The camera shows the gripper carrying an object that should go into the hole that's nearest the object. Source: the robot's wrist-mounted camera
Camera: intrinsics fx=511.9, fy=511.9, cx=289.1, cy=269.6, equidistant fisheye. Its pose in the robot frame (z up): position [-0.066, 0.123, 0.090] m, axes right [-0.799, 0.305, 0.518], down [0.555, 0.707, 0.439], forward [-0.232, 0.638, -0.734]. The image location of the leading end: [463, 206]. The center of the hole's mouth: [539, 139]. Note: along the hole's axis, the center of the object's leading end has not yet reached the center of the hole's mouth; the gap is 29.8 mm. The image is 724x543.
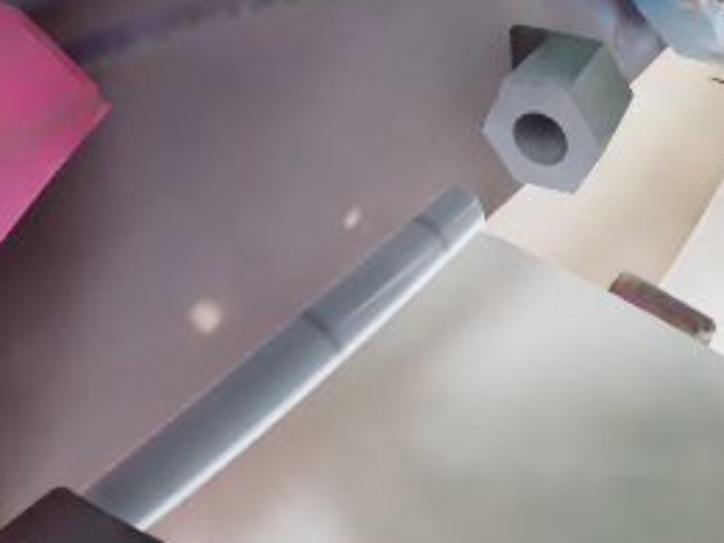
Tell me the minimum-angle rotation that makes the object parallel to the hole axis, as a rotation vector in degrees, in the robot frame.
[0, -4, 2]
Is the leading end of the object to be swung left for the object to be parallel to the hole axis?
Yes
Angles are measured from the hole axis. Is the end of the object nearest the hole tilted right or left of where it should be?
right
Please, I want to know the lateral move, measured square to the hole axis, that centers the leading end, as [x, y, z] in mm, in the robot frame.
[-0.9, -0.1, 4.3]
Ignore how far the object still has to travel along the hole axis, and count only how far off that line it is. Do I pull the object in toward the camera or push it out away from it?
Pull it in toward the camera, 2.6 mm.
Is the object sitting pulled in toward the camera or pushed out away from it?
Pushed out away from the camera, 2.6 mm.
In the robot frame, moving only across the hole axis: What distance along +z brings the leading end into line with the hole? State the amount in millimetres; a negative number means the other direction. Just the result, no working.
+4.3
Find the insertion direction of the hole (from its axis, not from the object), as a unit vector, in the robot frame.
[-0.98, 0.00, -0.20]
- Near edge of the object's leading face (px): [475, 192]
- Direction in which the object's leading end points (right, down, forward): [0.73, -0.58, 0.35]
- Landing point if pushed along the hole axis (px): [523, 136]
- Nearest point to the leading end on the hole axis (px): [482, 212]
